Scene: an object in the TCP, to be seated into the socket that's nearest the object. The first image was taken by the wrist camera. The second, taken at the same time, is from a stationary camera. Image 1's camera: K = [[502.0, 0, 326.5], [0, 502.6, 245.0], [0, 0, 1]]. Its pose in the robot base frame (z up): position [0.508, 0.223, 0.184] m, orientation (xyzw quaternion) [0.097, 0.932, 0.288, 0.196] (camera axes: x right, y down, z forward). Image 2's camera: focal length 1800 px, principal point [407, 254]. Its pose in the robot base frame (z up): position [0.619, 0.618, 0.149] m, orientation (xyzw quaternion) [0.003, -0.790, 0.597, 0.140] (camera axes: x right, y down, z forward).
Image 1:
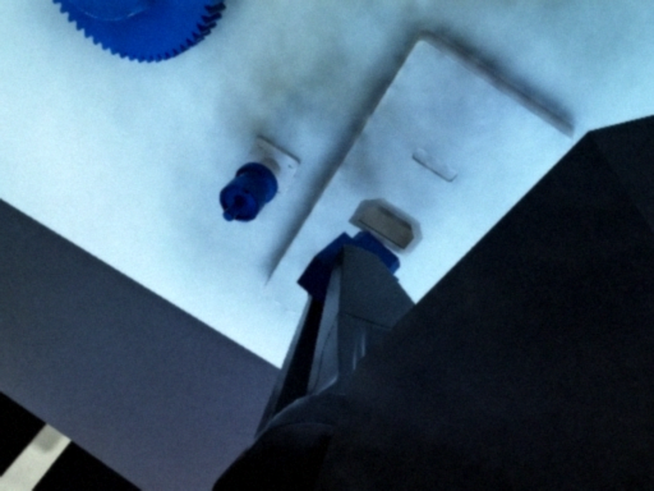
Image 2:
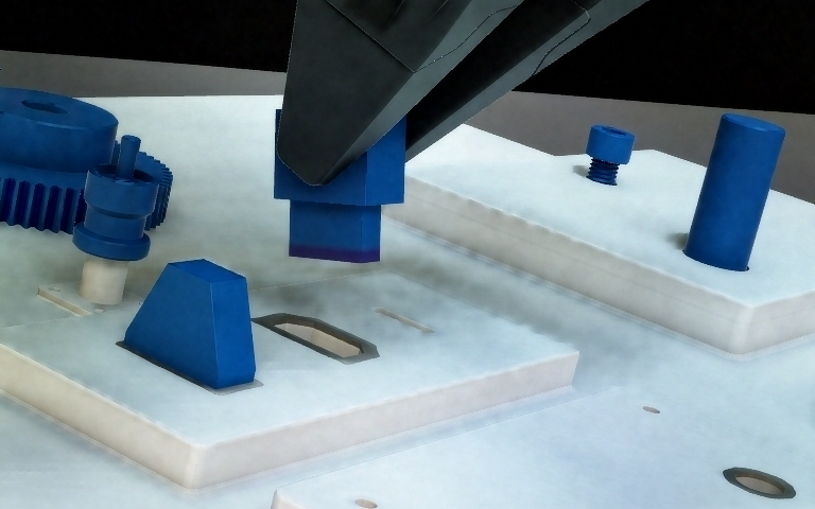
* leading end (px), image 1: [376, 252]
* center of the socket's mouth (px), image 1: [388, 225]
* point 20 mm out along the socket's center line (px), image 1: [374, 261]
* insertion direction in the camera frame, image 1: [0.31, -0.57, 0.76]
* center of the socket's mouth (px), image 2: [321, 336]
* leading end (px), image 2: [337, 258]
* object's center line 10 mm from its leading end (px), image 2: [338, 203]
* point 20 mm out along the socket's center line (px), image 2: [344, 234]
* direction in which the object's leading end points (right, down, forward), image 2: [-0.03, 0.99, 0.10]
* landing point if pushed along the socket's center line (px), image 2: [319, 336]
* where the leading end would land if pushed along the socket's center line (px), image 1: [387, 225]

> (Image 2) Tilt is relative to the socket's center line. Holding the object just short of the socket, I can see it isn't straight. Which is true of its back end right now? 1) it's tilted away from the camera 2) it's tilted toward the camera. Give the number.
1

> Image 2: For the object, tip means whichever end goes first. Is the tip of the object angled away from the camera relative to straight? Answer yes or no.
no

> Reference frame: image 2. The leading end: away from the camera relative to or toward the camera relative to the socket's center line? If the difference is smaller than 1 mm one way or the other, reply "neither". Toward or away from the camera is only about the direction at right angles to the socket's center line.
neither

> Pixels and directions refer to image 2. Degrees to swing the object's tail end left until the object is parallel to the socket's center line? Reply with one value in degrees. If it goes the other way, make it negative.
-11

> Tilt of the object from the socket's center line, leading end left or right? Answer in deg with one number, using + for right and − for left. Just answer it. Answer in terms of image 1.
14

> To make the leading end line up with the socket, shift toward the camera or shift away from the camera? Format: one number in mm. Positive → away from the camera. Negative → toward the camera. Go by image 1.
-0.1

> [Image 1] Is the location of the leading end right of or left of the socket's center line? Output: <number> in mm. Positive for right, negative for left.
-0.3
